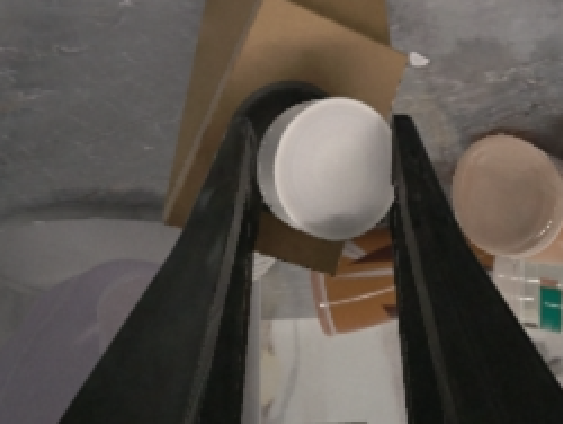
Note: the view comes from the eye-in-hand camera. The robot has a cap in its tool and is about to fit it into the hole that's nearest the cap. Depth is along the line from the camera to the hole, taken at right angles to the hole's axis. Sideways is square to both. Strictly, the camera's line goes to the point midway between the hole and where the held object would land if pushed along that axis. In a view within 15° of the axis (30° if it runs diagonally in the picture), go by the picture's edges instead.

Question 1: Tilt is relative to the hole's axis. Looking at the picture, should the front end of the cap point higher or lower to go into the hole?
higher
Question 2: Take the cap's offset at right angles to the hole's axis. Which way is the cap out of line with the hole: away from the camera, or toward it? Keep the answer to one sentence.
It is out of line away from the camera.
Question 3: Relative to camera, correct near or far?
Near
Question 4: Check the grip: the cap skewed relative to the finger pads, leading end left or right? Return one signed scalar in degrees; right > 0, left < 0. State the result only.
-19
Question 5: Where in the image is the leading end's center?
(317, 163)
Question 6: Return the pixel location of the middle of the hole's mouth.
(289, 146)
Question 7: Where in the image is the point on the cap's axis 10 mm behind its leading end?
(330, 165)
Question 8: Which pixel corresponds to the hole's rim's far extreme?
(337, 170)
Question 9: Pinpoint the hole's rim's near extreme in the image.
(238, 120)
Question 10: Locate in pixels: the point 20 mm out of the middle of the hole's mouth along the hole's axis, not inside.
(308, 155)
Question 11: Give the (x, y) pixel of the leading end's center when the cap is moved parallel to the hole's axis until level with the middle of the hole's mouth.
(294, 151)
